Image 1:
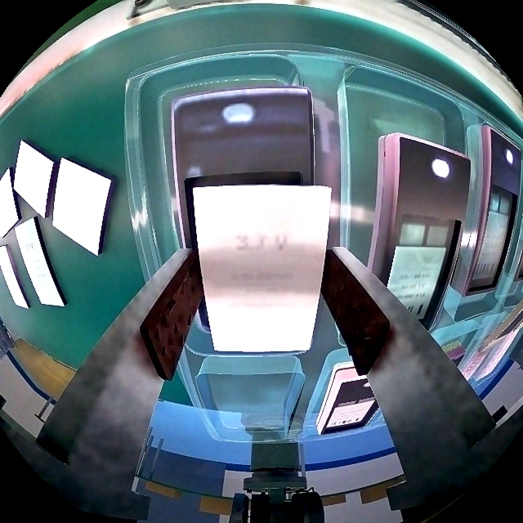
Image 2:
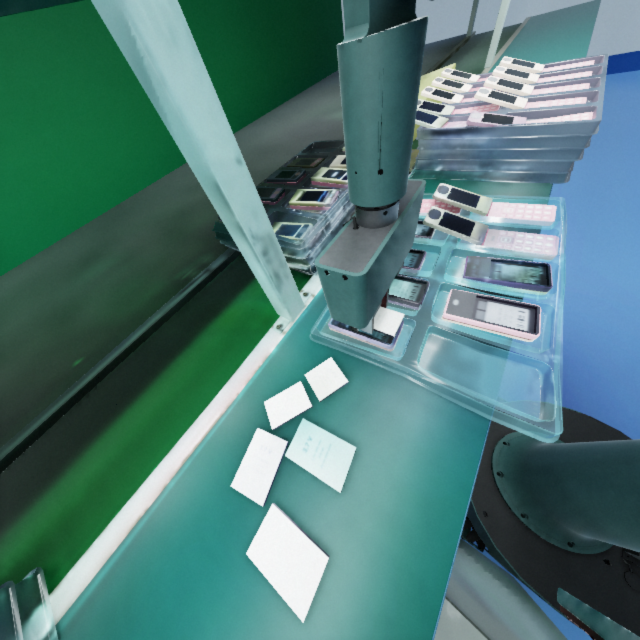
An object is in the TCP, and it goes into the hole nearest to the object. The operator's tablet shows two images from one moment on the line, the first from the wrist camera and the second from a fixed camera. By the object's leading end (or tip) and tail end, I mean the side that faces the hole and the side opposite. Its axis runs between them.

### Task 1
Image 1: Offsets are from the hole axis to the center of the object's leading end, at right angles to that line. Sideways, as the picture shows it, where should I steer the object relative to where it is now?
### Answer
Further left
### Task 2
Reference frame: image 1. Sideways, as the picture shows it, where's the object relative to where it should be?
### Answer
Too far right
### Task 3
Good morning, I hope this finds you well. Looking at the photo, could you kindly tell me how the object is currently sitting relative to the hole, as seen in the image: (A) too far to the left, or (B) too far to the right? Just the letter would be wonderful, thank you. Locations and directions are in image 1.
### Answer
B
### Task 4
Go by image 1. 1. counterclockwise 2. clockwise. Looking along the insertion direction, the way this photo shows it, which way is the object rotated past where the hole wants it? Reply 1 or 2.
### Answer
2
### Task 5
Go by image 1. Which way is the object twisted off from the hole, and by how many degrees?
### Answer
Clockwise, 2.0°
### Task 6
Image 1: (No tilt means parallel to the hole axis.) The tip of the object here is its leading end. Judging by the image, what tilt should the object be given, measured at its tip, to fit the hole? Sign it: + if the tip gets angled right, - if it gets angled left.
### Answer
2.1°
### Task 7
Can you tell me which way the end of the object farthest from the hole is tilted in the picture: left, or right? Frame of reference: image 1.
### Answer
Right
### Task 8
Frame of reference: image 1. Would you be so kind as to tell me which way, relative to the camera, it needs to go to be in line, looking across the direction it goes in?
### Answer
Toward the camera
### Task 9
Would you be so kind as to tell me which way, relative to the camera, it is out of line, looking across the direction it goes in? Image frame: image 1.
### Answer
Away from the camera
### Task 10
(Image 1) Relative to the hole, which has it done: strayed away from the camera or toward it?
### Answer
away
